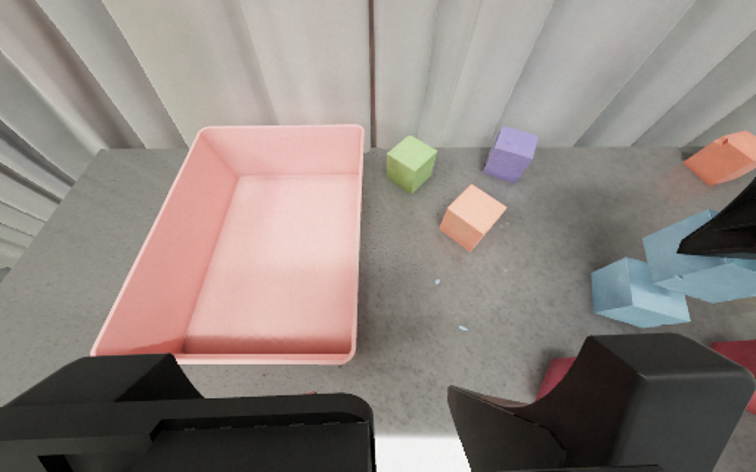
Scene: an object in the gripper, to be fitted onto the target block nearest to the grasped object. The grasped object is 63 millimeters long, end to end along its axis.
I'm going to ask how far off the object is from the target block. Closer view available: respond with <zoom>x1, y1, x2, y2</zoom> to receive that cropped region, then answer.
<zoom>550, 190, 740, 380</zoom>
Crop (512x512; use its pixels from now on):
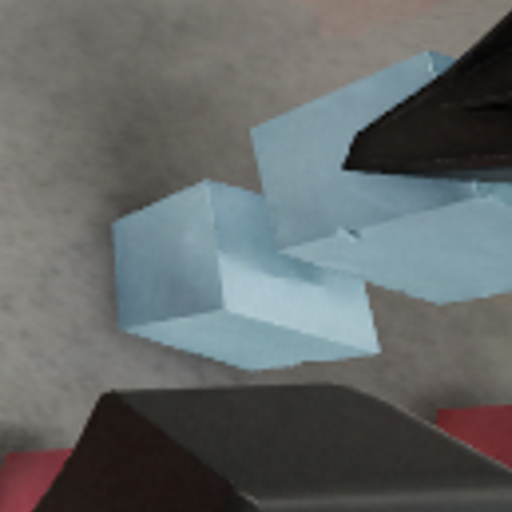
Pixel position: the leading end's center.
[337, 211]
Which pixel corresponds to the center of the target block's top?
[289, 261]
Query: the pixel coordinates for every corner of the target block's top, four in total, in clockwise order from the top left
[206, 178], [349, 215], [383, 354], [225, 310]
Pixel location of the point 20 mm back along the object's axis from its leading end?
[396, 194]
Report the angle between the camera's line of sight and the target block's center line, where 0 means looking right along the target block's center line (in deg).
49°
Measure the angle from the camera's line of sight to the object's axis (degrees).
57°
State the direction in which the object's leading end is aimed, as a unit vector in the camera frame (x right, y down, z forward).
[-0.07, 0.46, 0.88]
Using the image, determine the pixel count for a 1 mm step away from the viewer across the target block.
2.0
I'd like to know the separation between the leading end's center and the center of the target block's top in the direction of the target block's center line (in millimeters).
32.2 mm
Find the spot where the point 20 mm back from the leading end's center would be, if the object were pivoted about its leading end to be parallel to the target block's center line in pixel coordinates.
[392, 193]
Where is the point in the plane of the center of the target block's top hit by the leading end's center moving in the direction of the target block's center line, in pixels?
[264, 236]
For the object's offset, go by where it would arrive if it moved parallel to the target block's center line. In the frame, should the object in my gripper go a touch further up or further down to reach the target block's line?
down
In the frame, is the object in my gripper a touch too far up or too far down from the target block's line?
up
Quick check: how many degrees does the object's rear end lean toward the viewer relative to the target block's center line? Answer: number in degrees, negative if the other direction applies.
-5
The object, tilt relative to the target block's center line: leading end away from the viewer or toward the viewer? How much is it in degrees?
toward, 5°
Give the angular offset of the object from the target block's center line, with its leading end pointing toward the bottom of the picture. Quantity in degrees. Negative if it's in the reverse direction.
-2
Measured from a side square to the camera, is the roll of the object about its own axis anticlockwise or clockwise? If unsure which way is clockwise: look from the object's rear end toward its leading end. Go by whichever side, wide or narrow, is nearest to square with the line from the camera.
clockwise
